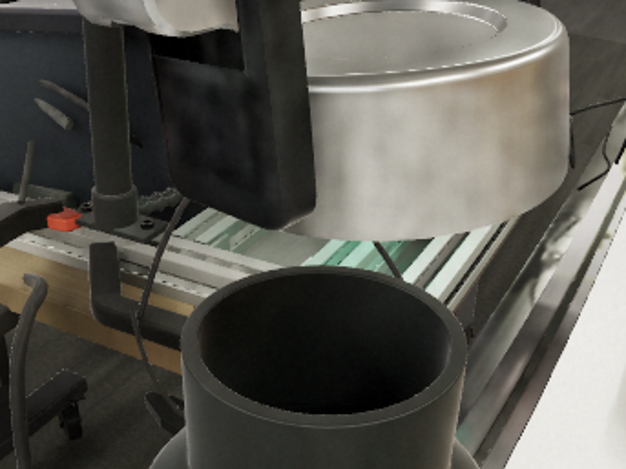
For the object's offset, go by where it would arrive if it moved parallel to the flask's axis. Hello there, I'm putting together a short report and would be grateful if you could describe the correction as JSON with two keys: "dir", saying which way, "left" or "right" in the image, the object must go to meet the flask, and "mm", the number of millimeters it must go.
{"dir": "left", "mm": 9.3}

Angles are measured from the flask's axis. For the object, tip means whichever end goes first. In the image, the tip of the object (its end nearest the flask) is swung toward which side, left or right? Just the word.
right

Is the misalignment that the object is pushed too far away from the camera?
Yes

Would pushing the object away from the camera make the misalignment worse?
Yes

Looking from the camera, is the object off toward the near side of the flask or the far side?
Far side
